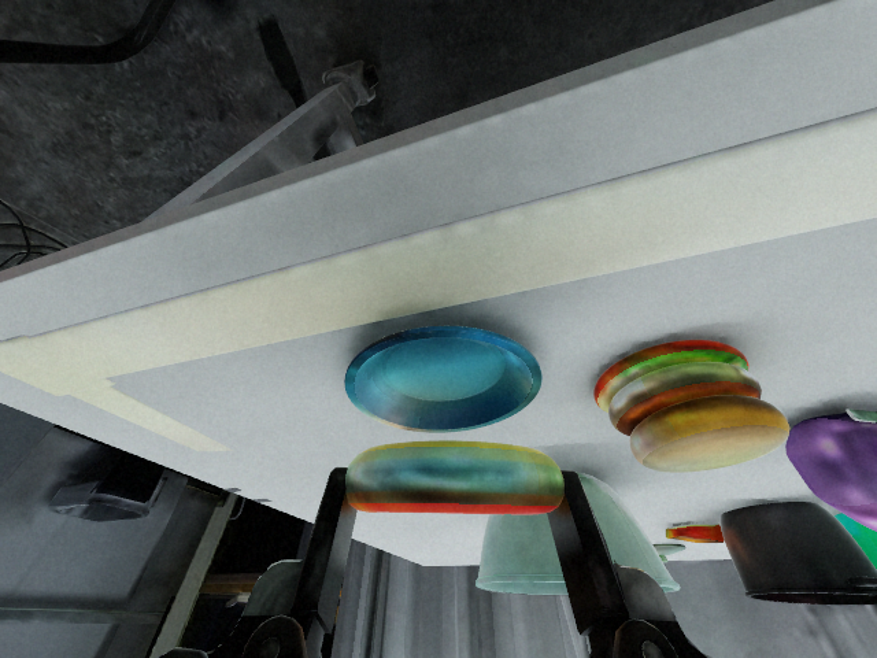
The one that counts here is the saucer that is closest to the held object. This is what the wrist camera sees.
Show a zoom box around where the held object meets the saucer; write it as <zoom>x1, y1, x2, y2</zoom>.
<zoom>200, 120, 660, 580</zoom>
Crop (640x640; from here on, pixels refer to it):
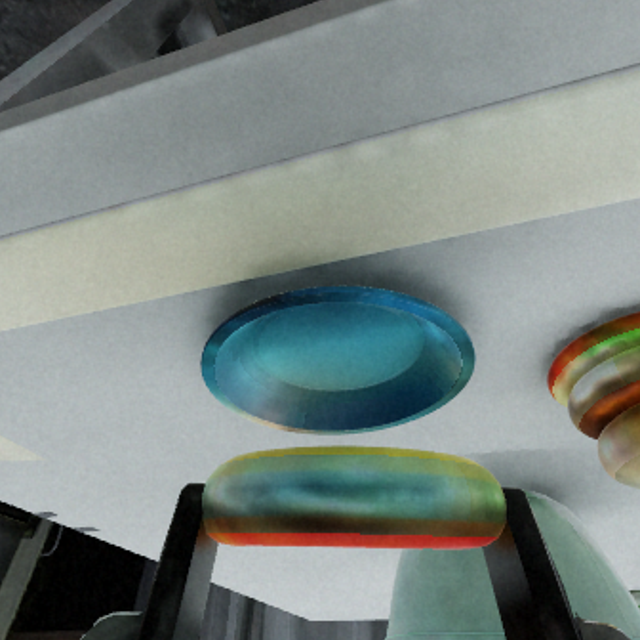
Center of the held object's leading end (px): (351, 462)
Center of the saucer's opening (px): (336, 377)
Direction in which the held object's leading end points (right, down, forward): [0.02, -0.87, 0.48]
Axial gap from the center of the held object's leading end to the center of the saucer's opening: 40.0 mm
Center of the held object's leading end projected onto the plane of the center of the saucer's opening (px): (348, 341)
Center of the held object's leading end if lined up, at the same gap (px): (336, 491)

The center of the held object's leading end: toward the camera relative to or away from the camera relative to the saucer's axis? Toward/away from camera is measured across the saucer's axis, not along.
Toward

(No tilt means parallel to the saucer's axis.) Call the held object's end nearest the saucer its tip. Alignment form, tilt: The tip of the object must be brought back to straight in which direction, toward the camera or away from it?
The tip must be brought back 14° away from the camera.

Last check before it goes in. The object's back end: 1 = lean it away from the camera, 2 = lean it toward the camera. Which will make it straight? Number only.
2
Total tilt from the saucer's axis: 14°
